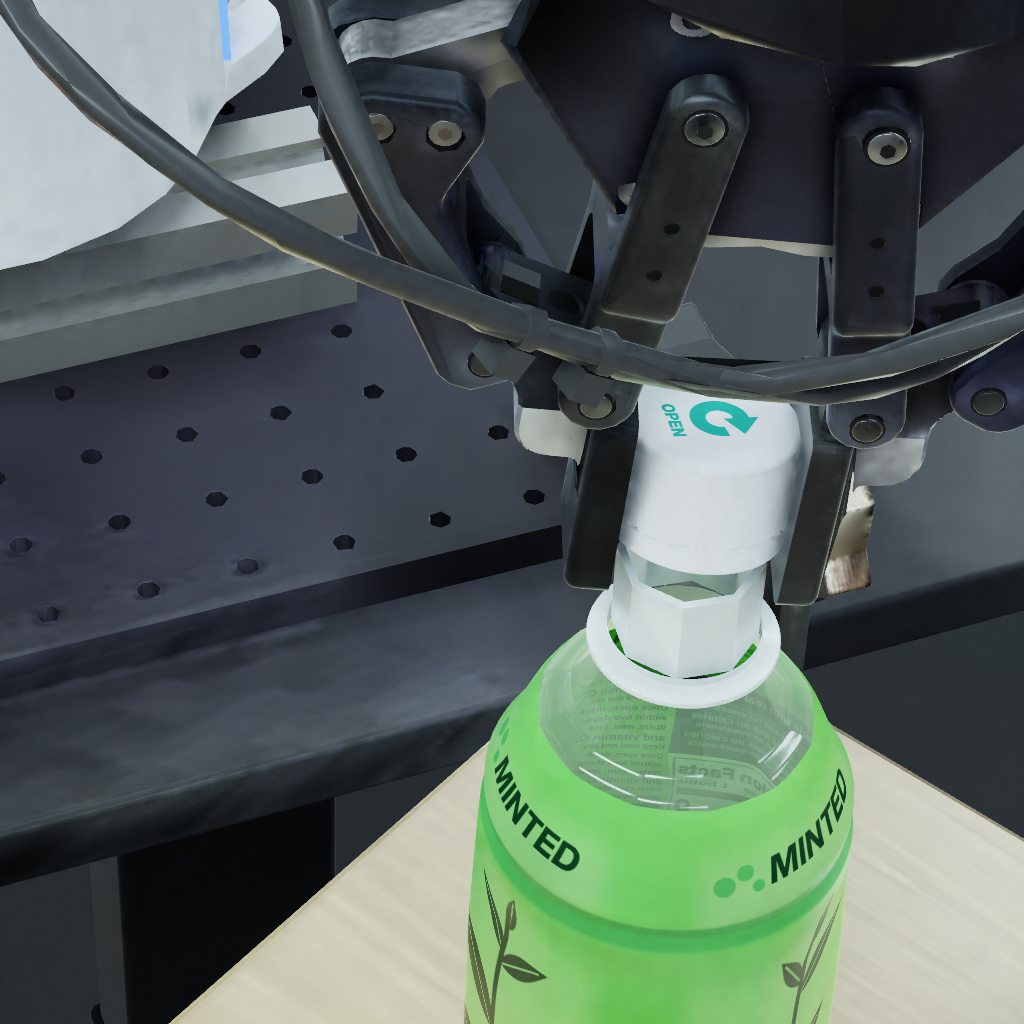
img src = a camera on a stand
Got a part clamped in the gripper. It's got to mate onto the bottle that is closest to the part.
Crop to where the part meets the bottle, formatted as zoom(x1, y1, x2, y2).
zoom(540, 380, 830, 670)
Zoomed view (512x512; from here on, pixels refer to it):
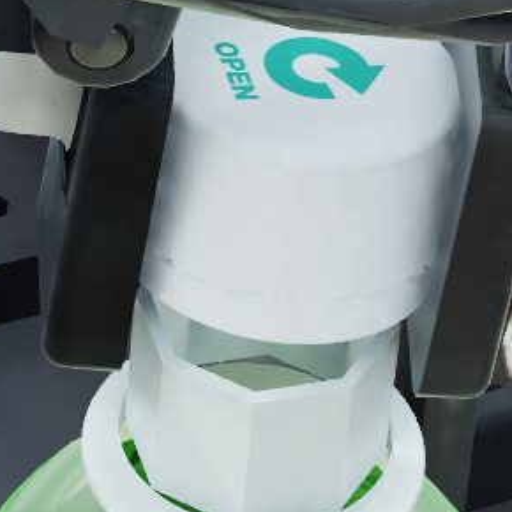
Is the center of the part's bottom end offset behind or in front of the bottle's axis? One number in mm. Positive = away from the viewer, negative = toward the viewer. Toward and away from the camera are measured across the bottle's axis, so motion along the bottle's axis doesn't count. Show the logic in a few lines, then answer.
Bottom at (274, 249), bottle at (268, 309)
Gap along the axis ≈ 7.5 mm
Pushed straight on, it lands at (268, 308)
Its miss has a component of 1.4 px away from the viewer
Scale that way ≈ 7.54 px/mm
Offset = 1.4 / 7.54 = 0.2 mm
So: 0.2
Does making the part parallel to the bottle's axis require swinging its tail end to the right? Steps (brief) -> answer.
Bottom at (274, 249)
20 mm back along its center line: (304, 72)
If it were straight, that would be at (290, 89)
The difference has a component of 12.6 px to the right
At about 11.14 px/mm, that's 12.6 / 11.14 = 1.1 mm
Its tail end leans asin(1.1 / 20) = 3° that way, so its bottom points to the left
So: No
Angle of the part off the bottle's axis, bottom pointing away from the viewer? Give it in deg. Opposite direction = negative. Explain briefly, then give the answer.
If it were straight, the part would be seen about 46° from end-on
It's seen about 54° from end-on
Its tail end leans 54 - 46 = 8° away from the viewer, so its bottom points toward the viewer
So: -8
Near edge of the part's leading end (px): (266, 346)
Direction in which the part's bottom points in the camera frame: [-0.11, 0.80, 0.59]
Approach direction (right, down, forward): [-0.03, 0.72, 0.69]
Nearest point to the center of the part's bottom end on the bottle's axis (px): (274, 251)
